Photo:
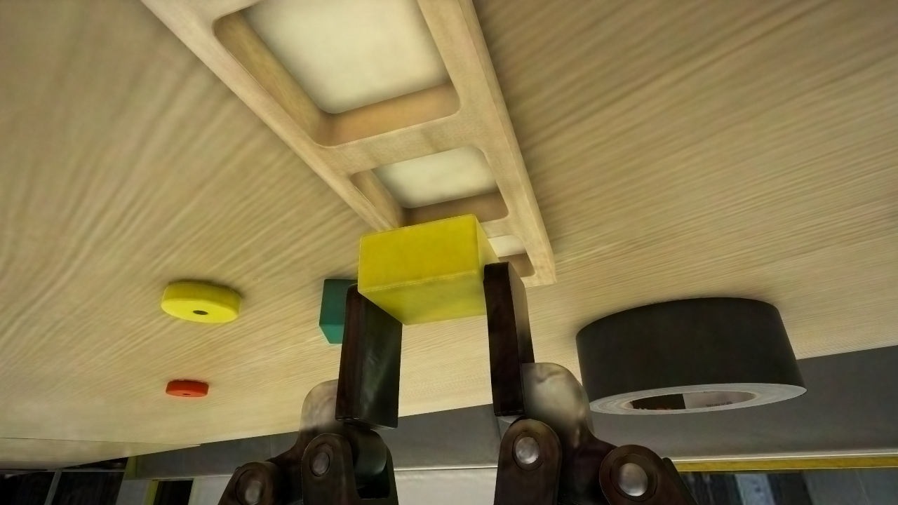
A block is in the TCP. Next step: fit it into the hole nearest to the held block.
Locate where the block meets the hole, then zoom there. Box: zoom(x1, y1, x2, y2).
zoom(340, 90, 630, 380)
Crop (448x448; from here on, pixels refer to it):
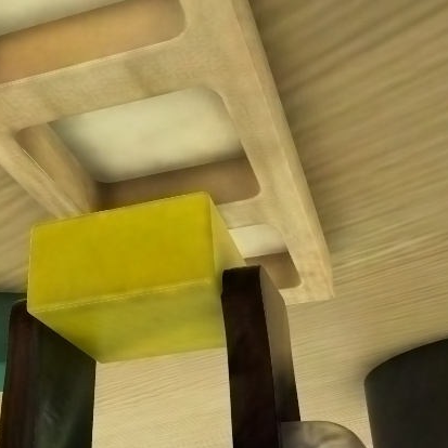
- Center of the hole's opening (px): [146, 167]
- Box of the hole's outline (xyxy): [7, 83, 264, 228]
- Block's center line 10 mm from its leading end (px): [147, 294]
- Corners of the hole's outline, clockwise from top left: [7, 132], [215, 83], [264, 197], [95, 228]
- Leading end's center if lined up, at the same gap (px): [145, 249]
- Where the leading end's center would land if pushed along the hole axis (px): [146, 162]
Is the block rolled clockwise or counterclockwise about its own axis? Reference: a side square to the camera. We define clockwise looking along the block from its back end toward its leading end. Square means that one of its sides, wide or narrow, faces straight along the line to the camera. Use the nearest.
Counterclockwise
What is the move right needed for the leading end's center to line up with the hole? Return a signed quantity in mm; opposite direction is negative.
0
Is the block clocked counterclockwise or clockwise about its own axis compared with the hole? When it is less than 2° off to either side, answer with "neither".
neither
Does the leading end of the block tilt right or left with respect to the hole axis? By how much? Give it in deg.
1° left
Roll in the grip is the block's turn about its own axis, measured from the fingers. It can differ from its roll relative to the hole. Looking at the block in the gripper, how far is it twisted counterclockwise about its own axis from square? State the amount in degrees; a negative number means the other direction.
-2
